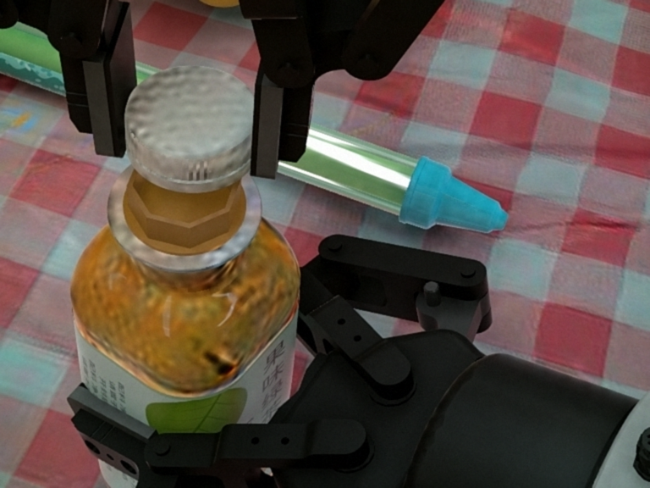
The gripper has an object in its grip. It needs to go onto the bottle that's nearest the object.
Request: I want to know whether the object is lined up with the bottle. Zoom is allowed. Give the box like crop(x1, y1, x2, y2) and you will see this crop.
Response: crop(60, 0, 330, 270)
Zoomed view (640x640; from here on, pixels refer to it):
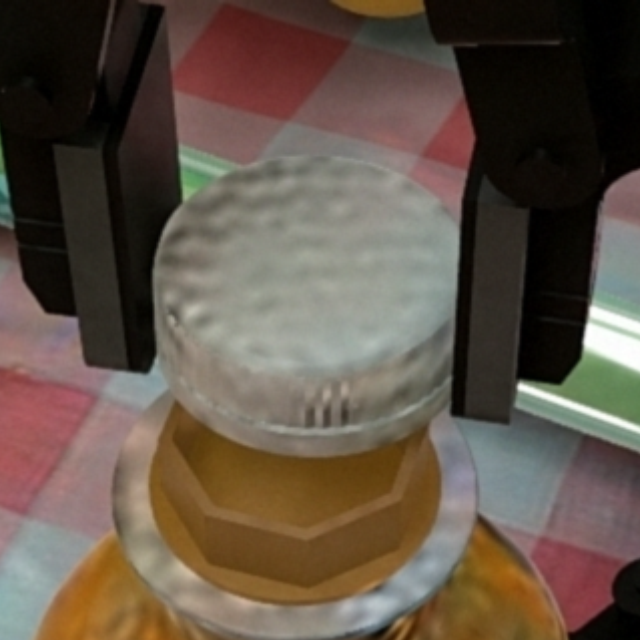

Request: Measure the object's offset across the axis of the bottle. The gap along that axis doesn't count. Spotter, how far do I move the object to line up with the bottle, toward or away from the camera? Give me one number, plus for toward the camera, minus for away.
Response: +10.8 mm

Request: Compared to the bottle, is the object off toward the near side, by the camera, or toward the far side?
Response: Toward the far side, 10.8 mm.

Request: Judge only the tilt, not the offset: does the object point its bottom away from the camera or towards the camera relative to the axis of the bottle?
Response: towards

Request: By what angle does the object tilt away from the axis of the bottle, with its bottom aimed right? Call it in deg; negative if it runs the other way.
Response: 0

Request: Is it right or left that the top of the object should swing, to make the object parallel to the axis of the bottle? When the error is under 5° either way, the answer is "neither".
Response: neither

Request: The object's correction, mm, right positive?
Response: -2.5 mm

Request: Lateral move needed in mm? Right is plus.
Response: -2.5 mm

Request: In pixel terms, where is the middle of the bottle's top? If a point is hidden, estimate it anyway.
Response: (294, 429)

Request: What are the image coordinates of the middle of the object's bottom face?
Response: (315, 342)

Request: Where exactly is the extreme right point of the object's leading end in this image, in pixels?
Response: (471, 341)

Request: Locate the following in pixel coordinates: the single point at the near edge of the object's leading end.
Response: (318, 458)

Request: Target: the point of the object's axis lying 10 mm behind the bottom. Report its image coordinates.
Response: (314, 279)

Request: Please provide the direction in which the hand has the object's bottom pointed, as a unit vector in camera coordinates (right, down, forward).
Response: [-0.08, 0.64, 0.76]

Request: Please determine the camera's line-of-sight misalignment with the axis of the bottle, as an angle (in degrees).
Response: 38°

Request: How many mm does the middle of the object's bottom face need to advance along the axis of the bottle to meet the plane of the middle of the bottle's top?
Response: 2.2 mm

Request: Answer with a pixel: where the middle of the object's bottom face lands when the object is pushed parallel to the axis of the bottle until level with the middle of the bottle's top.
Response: (315, 354)

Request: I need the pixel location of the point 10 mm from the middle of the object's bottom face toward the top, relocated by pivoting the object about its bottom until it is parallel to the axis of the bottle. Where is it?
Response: (314, 284)
